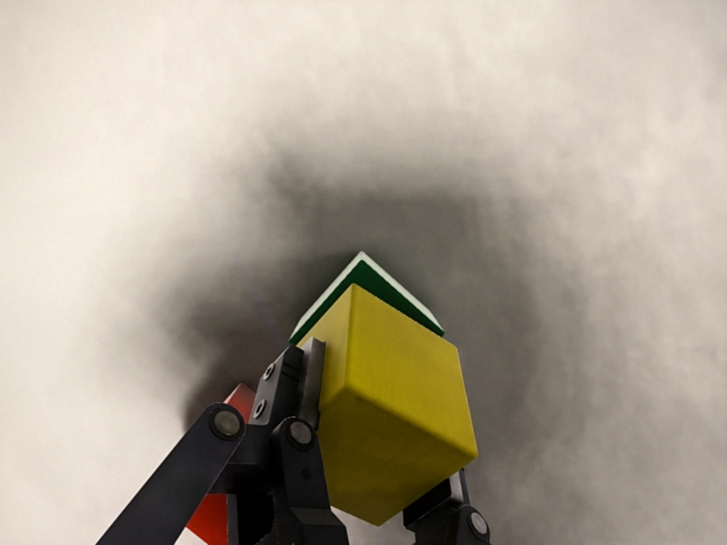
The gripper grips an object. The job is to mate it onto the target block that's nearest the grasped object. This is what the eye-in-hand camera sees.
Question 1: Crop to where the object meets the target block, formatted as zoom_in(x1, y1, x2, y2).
zoom_in(160, 175, 530, 545)
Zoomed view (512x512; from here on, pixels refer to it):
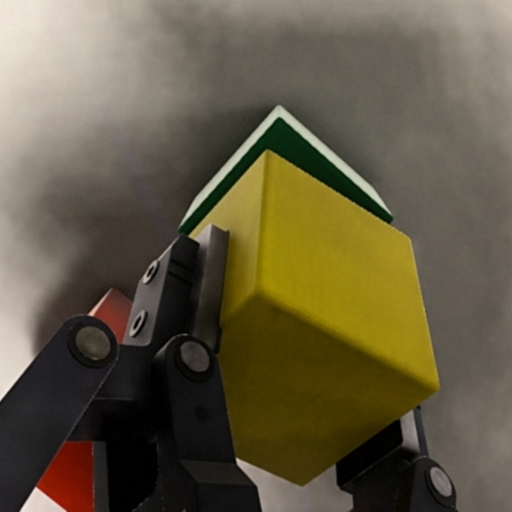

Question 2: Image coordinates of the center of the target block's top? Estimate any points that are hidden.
(285, 225)

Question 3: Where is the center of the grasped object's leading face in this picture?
(286, 248)

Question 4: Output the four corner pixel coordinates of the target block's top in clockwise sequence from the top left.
(278, 114), (396, 219), (291, 331), (174, 232)

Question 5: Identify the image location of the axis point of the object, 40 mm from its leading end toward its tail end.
(283, 367)

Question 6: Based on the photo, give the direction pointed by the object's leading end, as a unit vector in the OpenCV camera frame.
[0.02, -0.55, 0.84]

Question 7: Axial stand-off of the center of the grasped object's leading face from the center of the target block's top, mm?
Can't tell exactly from nearly end-on: about 15 to 38 mm. A side view would help.

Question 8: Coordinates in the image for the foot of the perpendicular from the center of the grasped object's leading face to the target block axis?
(286, 247)

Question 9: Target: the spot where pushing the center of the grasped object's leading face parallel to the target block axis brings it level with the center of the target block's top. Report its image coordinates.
(285, 226)

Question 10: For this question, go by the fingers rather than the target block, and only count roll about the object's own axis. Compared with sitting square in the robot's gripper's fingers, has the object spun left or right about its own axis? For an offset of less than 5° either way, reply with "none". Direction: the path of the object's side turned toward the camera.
none

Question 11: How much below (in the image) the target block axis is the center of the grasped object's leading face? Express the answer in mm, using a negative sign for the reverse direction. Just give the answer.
0.3

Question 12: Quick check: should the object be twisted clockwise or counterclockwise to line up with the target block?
clockwise

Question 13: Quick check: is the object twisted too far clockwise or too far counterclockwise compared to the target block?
counterclockwise

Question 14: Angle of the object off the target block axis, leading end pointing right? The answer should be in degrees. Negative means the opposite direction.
1

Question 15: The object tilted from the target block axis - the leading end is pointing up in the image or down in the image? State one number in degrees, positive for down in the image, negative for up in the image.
-26
